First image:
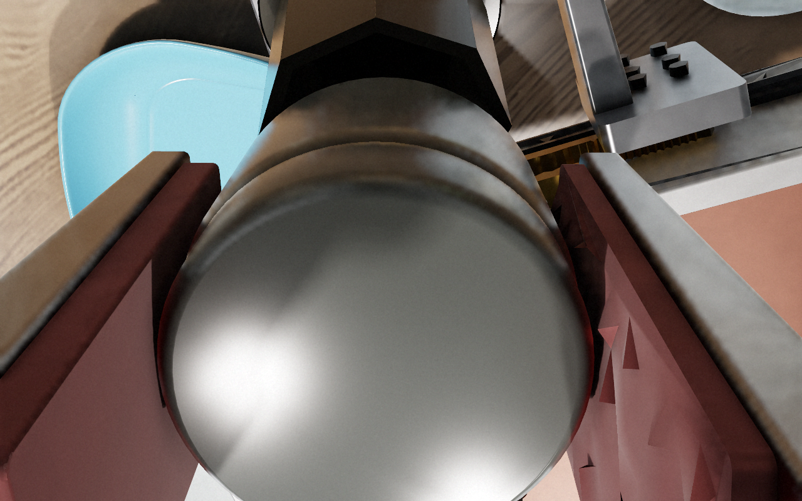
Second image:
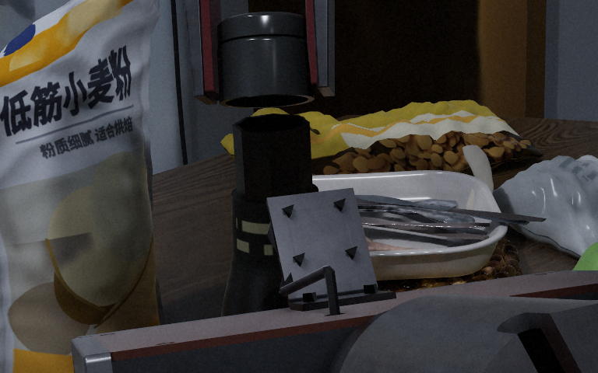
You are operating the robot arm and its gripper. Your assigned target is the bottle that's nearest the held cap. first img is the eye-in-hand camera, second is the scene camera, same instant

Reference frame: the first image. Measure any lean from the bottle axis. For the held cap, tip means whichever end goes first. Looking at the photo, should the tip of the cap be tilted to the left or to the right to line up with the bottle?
To the left.

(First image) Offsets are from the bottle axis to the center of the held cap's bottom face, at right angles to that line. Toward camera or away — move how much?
5.8 mm toward the camera.

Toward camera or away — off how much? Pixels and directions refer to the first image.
5.8 mm away from the camera.

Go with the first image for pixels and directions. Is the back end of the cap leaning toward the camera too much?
Yes

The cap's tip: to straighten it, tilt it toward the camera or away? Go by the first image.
Toward, by 22°.

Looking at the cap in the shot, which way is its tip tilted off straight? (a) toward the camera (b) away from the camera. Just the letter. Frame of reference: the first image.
b
